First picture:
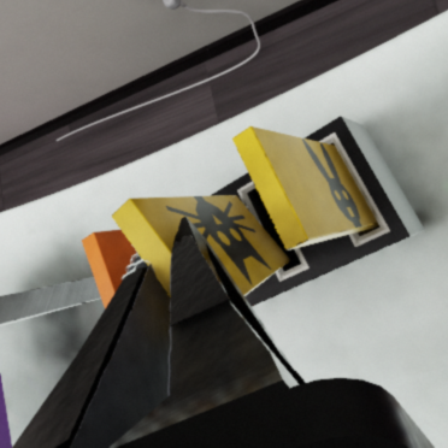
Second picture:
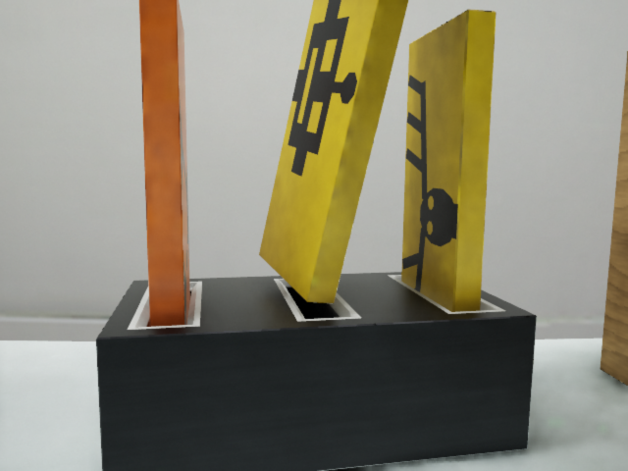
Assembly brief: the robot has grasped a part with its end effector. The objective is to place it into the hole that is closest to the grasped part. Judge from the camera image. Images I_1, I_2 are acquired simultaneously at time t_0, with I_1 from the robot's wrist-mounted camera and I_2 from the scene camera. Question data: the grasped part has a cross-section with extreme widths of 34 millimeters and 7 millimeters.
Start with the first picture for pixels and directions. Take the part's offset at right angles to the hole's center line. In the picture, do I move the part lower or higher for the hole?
Move it higher in the picture.
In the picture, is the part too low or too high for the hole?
It's too low in the picture.
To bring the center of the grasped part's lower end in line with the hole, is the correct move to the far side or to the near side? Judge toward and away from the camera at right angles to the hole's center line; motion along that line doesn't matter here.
Near side
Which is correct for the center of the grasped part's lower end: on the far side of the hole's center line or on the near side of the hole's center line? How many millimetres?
Far side, 5 mm
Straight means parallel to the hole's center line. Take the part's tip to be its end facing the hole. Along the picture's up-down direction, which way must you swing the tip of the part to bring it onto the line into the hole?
Downward
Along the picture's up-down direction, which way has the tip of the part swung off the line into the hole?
Upward
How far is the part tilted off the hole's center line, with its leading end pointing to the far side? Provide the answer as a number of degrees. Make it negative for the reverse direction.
12.6
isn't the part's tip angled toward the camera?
no
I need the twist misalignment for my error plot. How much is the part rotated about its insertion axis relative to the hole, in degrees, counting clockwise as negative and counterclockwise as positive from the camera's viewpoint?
13.0°
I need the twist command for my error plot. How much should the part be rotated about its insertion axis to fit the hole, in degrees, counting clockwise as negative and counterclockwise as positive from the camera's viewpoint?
-13.0°
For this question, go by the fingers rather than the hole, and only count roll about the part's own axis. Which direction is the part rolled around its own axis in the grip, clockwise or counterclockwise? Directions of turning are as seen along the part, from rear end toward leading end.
Counterclockwise
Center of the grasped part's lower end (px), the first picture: (256, 231)
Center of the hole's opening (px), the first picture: (271, 227)
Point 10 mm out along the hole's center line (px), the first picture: (260, 229)
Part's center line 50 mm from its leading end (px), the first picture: (218, 244)
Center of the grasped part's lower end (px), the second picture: (292, 277)
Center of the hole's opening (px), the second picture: (311, 295)
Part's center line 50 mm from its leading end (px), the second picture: (339, 72)
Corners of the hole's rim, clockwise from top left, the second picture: (280, 280), (316, 278), (352, 316), (305, 318)
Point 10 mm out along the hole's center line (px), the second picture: (311, 256)
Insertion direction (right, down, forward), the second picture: [-0.01, 0.99, 0.14]
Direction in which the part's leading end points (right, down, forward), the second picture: [-0.22, 0.96, 0.19]
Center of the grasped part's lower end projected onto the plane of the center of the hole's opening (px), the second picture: (292, 296)
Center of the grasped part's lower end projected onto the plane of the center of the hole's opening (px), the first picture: (261, 231)
